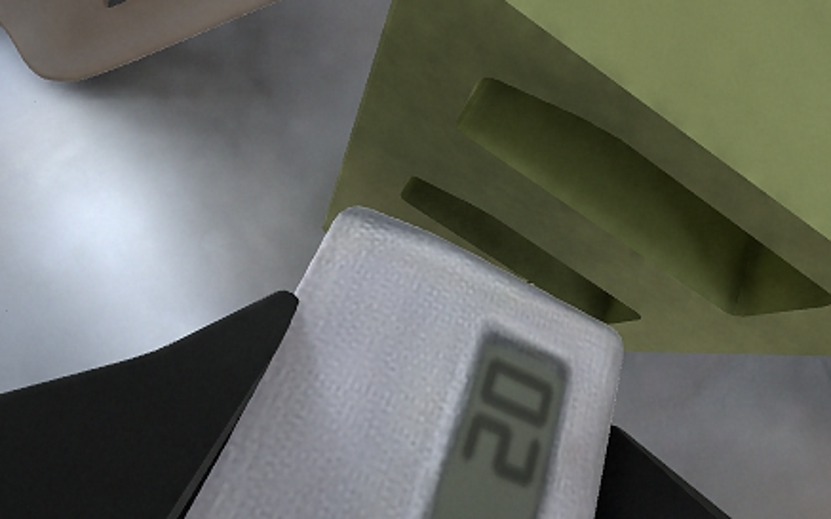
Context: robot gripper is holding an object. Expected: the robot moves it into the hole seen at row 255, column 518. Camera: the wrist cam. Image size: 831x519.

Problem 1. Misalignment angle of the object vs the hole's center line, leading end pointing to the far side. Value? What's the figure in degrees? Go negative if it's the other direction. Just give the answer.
3.6
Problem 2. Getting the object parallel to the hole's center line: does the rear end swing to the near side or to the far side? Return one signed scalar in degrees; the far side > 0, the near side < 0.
3.6
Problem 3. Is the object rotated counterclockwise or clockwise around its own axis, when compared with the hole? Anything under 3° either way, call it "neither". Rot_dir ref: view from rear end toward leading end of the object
neither
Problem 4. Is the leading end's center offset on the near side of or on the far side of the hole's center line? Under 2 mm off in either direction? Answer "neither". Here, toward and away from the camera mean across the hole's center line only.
Near side
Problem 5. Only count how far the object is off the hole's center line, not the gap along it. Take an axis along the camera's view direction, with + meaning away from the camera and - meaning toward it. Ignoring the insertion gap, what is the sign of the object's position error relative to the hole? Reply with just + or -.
-
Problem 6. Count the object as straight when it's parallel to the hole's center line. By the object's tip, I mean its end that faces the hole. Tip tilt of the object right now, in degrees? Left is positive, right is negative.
+7.5°
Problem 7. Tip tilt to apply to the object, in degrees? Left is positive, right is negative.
-7.5°
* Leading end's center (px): [484, 276]
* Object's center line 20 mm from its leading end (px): [444, 391]
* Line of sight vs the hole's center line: 68.3°
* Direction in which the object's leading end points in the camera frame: [0.34, -0.83, 0.45]
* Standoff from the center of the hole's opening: 1.13 cm
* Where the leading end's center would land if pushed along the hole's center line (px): [511, 223]
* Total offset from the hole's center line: 1.31 cm
